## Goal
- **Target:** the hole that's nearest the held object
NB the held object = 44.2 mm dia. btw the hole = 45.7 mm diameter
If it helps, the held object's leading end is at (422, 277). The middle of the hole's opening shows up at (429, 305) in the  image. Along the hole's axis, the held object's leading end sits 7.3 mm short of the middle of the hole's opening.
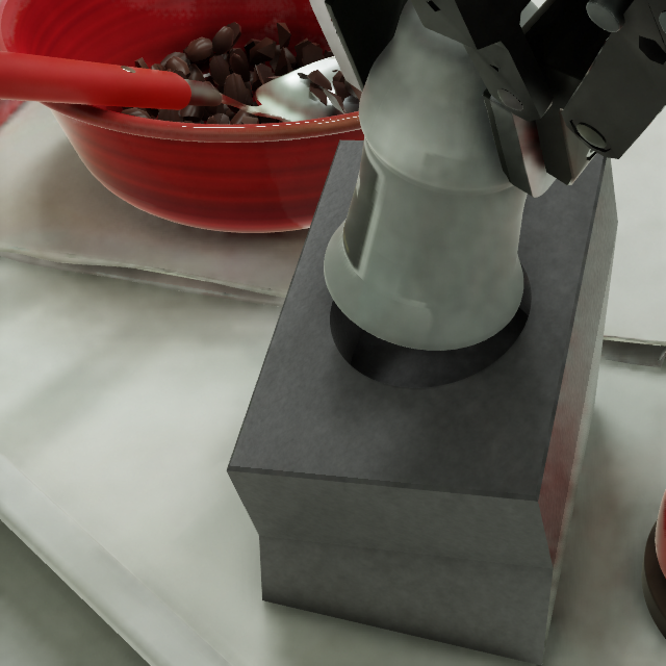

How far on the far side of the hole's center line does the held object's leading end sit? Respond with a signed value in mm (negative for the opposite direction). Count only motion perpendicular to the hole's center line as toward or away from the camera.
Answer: +2.0

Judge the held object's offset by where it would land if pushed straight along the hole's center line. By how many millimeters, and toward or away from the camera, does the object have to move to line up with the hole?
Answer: 2.0 mm toward the camera.

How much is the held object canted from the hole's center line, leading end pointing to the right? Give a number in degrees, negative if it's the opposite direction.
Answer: -19
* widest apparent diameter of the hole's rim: 204 px
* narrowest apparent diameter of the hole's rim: 154 px
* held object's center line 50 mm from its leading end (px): (459, 100)
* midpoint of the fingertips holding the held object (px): (468, 113)
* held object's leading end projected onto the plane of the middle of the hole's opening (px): (428, 298)
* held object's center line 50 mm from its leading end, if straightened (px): (377, 113)
